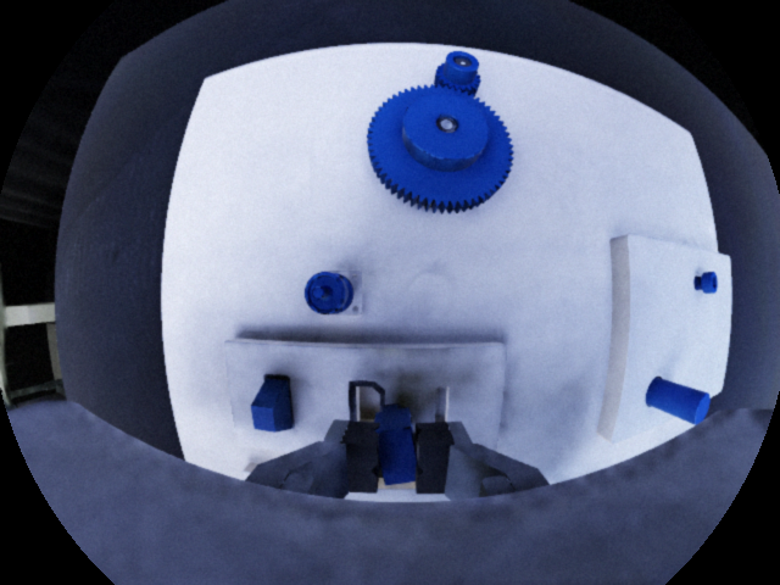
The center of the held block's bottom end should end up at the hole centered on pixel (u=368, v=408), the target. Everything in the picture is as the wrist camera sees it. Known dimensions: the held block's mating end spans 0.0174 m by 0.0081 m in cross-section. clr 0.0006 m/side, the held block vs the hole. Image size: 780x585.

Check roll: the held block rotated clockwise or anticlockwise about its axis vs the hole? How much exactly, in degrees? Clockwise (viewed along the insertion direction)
Anticlockwise, 10°
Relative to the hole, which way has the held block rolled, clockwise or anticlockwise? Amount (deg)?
Anticlockwise, 10°
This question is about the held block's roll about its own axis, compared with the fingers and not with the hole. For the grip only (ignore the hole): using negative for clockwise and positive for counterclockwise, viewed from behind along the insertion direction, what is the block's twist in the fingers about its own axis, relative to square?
11°
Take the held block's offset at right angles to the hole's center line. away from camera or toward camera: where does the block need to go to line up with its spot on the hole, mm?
toward camera, 4.2 mm
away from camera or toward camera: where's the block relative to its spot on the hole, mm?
away from camera, 4.2 mm
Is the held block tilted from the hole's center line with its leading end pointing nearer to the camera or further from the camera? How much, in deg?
Further, 1°
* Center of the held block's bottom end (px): [397, 423]
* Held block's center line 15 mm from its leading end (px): [397, 441]
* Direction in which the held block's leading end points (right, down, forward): [0.03, 0.03, 1.00]
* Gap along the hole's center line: 2.0 mm
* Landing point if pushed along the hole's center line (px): [397, 421]
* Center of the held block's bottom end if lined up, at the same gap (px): [367, 411]
